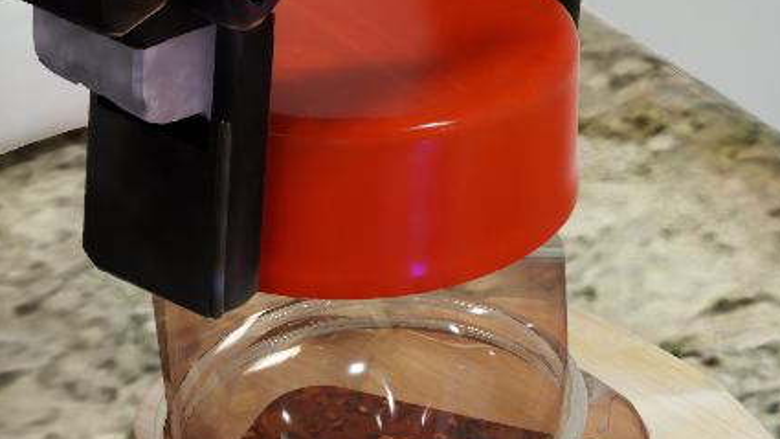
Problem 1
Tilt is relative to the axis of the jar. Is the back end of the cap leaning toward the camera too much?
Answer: No
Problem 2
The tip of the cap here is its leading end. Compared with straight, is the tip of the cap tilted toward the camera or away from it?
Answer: The tip is tilted 6° toward the camera.
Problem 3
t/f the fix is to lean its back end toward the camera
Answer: true
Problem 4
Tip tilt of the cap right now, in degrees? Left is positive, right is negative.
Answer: +5°
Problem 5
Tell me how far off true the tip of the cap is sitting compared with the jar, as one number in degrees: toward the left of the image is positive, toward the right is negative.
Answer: 5°
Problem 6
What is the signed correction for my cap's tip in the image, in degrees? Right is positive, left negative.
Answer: 5°
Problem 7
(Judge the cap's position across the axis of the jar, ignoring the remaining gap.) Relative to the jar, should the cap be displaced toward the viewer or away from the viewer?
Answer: Toward the viewer
